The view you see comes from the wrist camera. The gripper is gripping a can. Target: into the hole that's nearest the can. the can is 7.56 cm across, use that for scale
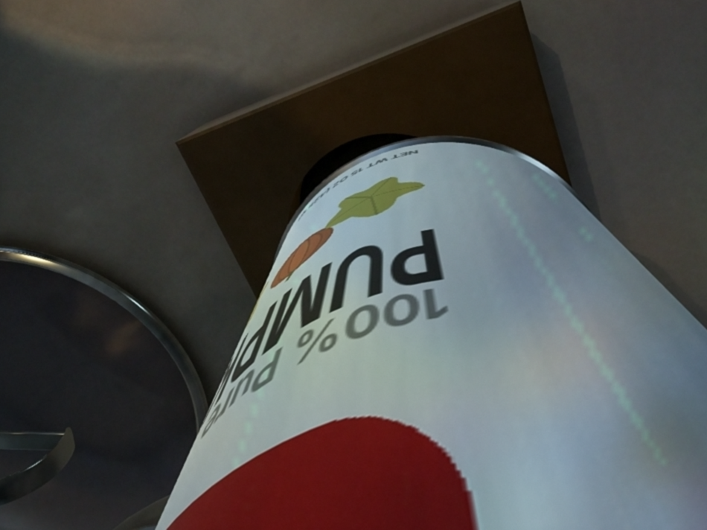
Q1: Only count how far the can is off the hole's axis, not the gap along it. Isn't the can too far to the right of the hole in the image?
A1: Yes
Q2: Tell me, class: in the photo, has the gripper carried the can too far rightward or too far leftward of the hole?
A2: It has carried it too far rightward.
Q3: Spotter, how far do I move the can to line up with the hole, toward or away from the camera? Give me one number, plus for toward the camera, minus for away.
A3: -15.3 mm
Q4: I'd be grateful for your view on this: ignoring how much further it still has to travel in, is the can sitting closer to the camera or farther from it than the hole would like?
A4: closer
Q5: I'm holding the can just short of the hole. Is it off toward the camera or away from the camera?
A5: It's off toward the camera.
